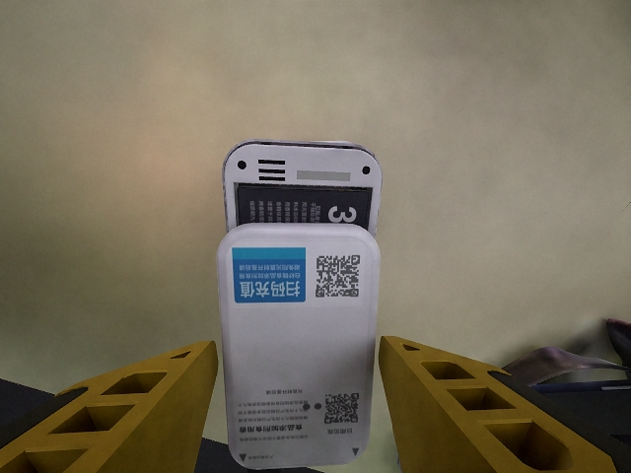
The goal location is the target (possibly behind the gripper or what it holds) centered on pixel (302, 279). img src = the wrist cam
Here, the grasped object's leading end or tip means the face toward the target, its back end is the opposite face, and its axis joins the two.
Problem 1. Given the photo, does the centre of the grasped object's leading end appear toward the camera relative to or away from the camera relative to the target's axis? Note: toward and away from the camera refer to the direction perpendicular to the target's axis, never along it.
Away
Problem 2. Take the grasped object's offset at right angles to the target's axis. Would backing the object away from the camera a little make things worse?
Yes
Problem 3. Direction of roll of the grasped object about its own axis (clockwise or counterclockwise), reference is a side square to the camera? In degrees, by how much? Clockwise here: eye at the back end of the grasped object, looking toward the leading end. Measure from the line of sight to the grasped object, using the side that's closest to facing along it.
Counterclockwise, 1 degree
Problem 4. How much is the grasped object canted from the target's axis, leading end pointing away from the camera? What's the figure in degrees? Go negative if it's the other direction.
8
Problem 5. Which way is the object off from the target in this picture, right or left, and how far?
Left, 1.8 mm
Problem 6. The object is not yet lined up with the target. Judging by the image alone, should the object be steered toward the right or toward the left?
Toward the right
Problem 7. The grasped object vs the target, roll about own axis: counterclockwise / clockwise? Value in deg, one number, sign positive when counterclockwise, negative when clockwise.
1
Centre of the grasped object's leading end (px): (300, 351)
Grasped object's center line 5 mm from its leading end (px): (300, 360)
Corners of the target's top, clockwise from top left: (235, 186), (370, 190), (353, 349), (245, 352)
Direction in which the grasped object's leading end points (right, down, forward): [-0.06, -0.17, 0.98]
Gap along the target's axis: 0.87 cm
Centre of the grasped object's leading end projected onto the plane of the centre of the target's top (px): (299, 336)
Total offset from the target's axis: 2.79 cm
